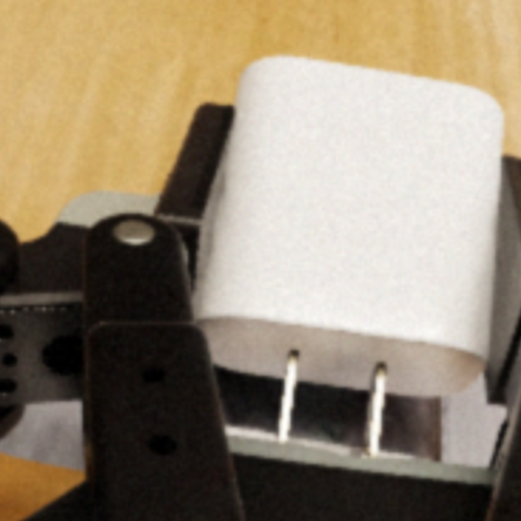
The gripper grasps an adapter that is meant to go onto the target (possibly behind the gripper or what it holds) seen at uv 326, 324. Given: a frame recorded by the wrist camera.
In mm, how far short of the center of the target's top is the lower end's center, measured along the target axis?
11.4 mm

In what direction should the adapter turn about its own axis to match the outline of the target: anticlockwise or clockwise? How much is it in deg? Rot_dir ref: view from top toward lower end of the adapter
anticlockwise, 1°

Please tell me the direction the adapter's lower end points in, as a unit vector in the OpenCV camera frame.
[-0.16, 0.36, 0.92]

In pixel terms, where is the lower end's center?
(342, 264)

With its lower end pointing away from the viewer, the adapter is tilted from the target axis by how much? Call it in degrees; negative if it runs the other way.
20

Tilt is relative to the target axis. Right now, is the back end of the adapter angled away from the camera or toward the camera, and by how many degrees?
Toward the camera, 20 degrees

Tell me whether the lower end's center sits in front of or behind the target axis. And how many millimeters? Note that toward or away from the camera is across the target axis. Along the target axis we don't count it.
behind, 3.9 mm

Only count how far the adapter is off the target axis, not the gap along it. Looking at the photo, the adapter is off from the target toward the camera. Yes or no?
No

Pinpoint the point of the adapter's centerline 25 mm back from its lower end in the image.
(361, 200)

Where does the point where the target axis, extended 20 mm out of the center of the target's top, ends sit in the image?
(349, 246)

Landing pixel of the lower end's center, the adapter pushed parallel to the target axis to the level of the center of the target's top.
(330, 307)

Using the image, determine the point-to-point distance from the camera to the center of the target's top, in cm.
17.3 cm

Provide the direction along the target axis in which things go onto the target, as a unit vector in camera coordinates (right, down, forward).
[-0.23, 0.65, 0.73]
